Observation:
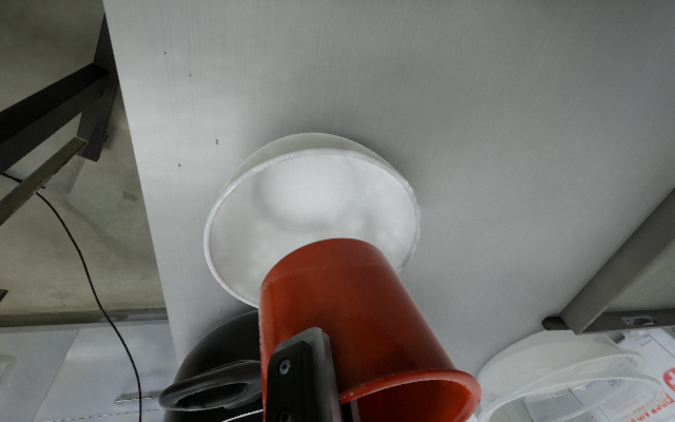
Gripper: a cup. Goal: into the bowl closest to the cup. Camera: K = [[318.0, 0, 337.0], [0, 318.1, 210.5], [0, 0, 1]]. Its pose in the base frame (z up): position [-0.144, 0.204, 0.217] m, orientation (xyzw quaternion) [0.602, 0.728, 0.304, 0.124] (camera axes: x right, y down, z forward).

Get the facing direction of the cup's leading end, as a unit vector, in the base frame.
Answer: [0.05, -0.07, -1.00]

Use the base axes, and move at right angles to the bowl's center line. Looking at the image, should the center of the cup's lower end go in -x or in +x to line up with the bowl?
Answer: -x

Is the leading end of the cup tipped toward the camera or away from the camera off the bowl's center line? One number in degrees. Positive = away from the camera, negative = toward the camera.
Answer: 1

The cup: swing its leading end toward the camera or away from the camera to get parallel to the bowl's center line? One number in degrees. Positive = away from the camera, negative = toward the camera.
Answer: -1

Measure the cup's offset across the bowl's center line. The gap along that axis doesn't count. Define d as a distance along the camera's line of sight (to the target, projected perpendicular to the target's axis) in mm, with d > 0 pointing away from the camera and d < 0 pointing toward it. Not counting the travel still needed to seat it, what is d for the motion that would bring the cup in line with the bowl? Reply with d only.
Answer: -13.4

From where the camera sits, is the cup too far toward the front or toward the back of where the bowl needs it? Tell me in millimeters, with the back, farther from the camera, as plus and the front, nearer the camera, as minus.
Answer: +13.4 mm

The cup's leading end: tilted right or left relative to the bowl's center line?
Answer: left

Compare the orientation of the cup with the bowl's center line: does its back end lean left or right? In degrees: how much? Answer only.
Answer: 5° right

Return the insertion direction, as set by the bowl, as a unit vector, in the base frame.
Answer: [0.00, 0.00, -1.00]

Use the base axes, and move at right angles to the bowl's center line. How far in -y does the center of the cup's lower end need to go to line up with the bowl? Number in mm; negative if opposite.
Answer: 4.6
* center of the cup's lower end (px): (326, 287)
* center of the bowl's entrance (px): (318, 248)
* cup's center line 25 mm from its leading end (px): (338, 323)
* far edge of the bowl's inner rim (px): (331, 309)
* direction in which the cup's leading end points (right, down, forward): [-0.27, -0.56, 0.79]
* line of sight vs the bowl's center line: 44°
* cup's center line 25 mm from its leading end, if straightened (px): (334, 325)
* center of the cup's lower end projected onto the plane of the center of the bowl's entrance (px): (321, 263)
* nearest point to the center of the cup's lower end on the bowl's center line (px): (323, 272)
